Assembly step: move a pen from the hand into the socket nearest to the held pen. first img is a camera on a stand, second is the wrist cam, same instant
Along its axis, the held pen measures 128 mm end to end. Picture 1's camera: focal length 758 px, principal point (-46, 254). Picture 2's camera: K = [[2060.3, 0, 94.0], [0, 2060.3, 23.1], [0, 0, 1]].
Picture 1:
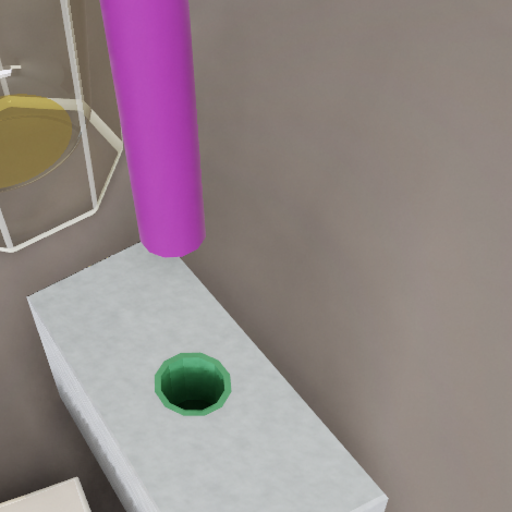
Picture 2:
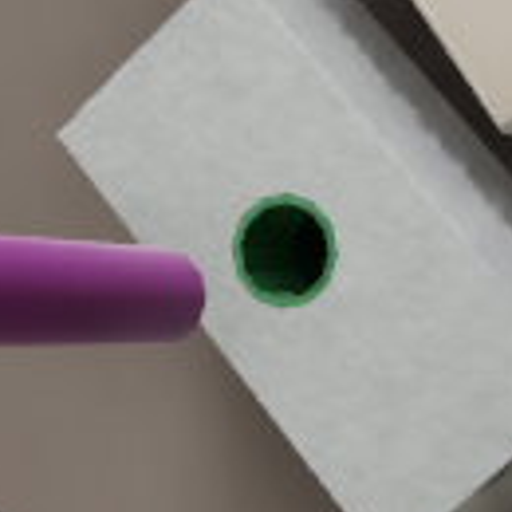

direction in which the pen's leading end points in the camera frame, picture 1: [0.29, 0.63, 0.72]
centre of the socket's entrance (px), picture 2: (284, 250)
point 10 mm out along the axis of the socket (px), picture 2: (242, 249)
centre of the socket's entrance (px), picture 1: (192, 383)
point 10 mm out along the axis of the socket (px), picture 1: (188, 347)
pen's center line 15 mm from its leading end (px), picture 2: (80, 293)
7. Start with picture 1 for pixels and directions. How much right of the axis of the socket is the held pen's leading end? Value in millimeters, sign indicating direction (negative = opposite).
-0.7
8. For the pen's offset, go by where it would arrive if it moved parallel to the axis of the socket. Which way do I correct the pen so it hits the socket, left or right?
right
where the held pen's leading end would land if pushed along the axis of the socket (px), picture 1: (185, 358)
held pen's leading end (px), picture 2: (162, 296)
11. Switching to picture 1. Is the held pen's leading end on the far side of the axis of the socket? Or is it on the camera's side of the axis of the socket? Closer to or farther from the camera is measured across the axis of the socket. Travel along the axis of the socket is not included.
far side
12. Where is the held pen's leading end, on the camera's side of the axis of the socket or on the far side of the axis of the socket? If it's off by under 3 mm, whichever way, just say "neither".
far side
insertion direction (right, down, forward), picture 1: [0.27, 0.65, 0.71]
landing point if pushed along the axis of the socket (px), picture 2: (300, 293)
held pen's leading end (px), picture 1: (172, 232)
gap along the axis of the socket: 30.4 mm
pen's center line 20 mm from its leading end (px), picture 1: (158, 118)
